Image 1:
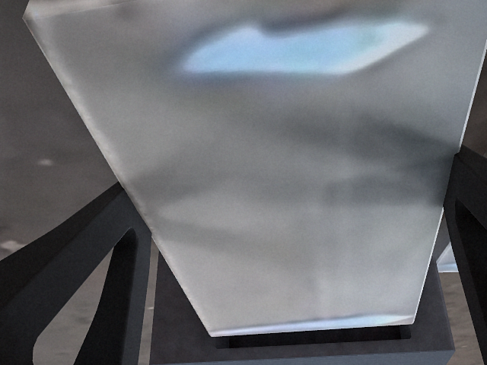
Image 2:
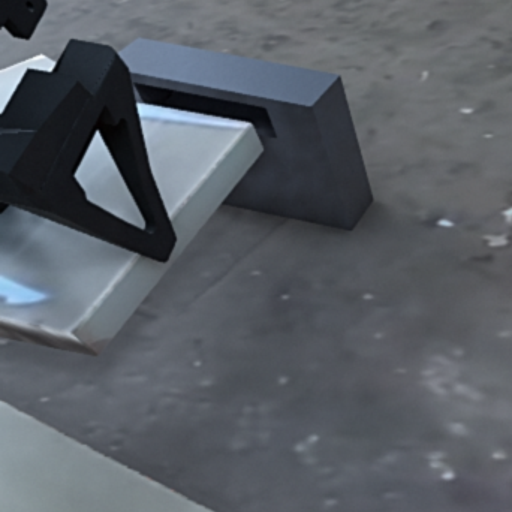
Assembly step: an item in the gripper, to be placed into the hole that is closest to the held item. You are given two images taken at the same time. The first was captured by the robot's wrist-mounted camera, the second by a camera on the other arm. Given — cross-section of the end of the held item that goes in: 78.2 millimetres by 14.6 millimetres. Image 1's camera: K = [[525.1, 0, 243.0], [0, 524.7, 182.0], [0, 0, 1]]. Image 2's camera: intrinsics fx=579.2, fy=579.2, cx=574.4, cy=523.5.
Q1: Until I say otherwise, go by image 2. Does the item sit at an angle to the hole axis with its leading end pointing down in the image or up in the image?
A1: Up
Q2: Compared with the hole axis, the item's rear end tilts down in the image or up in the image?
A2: Down
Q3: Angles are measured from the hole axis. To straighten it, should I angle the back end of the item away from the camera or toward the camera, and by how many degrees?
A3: Toward the camera, 2 degrees
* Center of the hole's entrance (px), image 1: [309, 325]
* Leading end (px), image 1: [307, 313]
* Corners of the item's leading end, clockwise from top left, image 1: [211, 302], [405, 289], [412, 325], [209, 337]
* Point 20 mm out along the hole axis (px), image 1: [306, 309]
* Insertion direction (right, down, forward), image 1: [0.16, 0.52, 0.84]
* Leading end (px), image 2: [193, 123]
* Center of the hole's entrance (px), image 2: [205, 110]
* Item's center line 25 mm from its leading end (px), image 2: [168, 151]
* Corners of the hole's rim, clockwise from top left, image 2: [132, 82], [265, 107], [277, 138], [149, 113]
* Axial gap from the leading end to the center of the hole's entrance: 13 mm
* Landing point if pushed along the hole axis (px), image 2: [206, 111]
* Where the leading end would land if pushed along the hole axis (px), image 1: [309, 323]
